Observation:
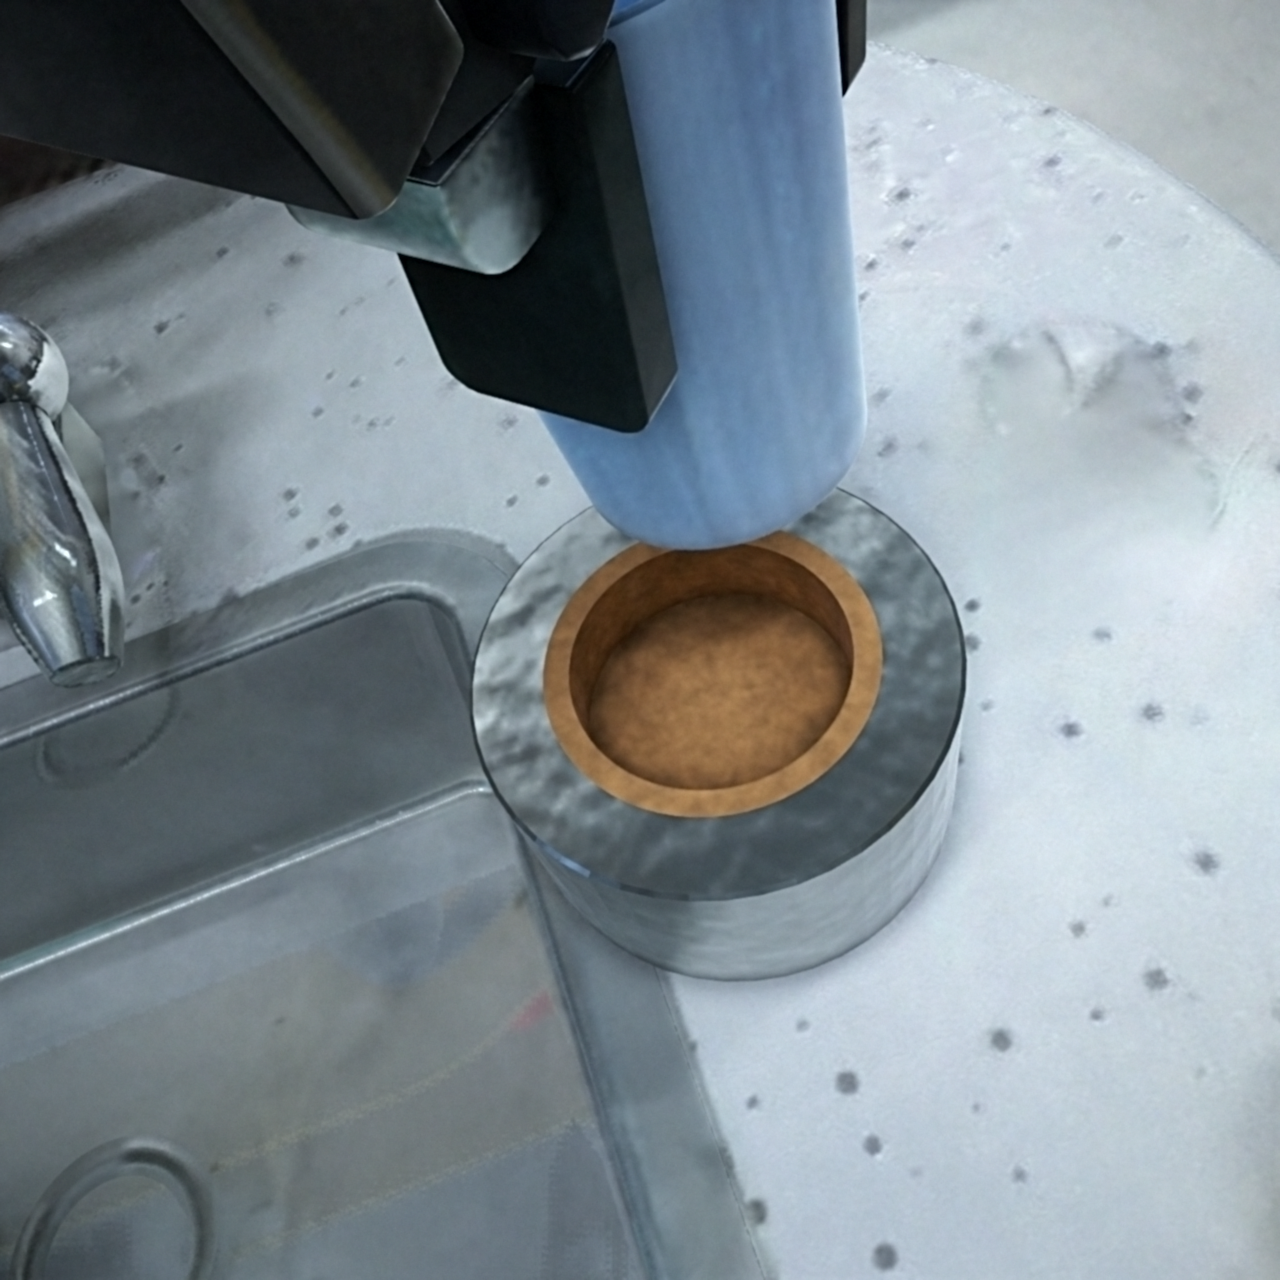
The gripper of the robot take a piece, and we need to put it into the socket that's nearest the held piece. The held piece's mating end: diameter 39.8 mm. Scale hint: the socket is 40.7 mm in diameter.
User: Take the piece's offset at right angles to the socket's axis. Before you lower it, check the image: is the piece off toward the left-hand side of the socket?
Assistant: No
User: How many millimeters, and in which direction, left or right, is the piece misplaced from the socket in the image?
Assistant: 8.0 mm, right
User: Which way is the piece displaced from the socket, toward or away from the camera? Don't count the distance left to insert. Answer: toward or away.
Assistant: away
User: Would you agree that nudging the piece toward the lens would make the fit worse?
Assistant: No
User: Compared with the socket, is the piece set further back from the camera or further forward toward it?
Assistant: Further back
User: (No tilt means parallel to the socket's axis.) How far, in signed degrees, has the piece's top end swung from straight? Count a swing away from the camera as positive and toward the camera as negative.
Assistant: +4.9°
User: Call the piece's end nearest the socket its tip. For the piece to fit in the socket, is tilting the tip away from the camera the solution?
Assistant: Yes
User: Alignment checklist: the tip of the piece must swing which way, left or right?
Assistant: left
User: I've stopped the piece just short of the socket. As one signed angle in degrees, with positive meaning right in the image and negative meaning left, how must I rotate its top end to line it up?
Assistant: 5.8°
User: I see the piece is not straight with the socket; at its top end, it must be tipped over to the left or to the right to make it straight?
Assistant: It must be tipped to the right.
